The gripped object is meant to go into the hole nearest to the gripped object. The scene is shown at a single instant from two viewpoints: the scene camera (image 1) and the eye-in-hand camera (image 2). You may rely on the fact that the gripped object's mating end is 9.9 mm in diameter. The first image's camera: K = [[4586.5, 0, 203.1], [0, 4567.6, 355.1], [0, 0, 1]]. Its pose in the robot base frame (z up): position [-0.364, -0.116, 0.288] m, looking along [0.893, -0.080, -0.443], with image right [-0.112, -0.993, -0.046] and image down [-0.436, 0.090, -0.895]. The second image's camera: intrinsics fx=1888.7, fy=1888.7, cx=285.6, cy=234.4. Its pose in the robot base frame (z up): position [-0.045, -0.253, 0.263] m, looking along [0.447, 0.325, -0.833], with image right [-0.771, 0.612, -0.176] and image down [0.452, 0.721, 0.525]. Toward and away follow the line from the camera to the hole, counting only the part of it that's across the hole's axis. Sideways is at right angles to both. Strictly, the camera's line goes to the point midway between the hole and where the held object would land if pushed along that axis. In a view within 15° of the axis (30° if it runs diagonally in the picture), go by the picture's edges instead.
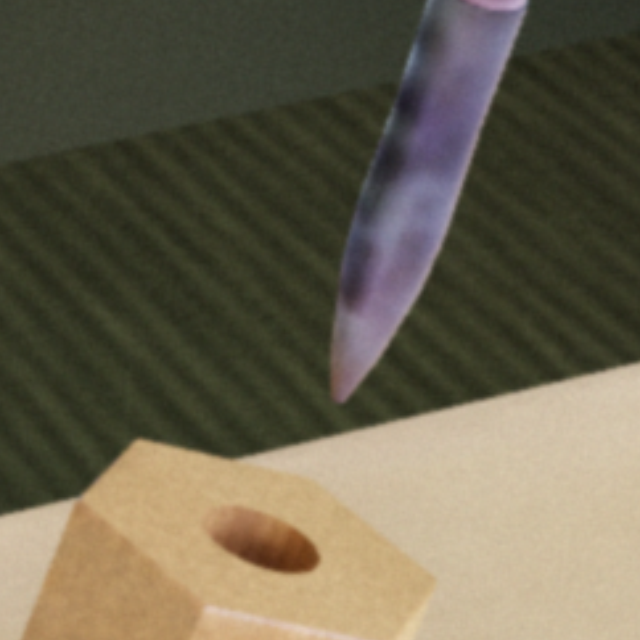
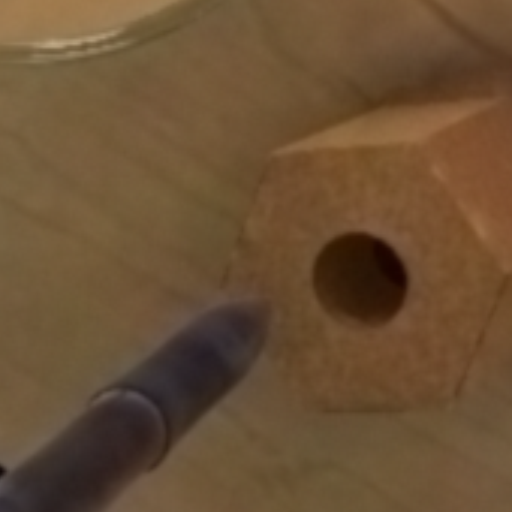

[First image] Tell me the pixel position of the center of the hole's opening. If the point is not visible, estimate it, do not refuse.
x=260, y=539

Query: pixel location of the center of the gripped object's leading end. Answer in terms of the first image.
x=337, y=399

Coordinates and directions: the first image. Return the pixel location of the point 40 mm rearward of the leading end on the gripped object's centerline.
x=451, y=77

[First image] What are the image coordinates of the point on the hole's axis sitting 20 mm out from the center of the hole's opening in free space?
x=326, y=378

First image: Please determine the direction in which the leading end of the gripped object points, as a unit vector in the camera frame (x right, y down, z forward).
[-0.28, 0.83, 0.48]

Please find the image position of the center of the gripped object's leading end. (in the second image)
x=266, y=303

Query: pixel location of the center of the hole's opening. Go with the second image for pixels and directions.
x=359, y=281

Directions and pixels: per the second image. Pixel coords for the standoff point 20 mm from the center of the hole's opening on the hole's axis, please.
x=300, y=317

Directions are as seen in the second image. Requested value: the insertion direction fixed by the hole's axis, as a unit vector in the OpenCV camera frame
[0.40, -0.20, 0.89]

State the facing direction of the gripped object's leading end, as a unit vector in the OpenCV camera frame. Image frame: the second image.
[0.28, -0.23, 0.93]

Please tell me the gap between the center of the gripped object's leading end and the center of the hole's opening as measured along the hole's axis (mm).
16 mm

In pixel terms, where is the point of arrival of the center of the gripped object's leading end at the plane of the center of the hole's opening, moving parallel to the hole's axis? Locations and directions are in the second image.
x=314, y=275

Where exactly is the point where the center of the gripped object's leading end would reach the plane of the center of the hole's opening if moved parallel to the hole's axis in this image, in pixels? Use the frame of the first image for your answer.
x=286, y=524

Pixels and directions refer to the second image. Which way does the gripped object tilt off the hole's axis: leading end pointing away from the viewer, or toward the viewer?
Away

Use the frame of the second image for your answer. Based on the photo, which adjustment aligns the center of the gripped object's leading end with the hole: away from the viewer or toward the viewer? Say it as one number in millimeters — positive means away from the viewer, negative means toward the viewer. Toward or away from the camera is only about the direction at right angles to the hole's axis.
-5

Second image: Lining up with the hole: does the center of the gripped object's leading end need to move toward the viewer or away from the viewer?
Toward

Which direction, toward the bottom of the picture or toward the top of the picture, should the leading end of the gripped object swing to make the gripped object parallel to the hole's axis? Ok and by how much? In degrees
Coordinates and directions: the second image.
Down, 5°

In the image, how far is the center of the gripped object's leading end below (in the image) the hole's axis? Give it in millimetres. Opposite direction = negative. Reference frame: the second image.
-4

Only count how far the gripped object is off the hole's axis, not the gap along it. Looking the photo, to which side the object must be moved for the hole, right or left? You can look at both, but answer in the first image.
Left

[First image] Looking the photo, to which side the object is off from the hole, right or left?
Right
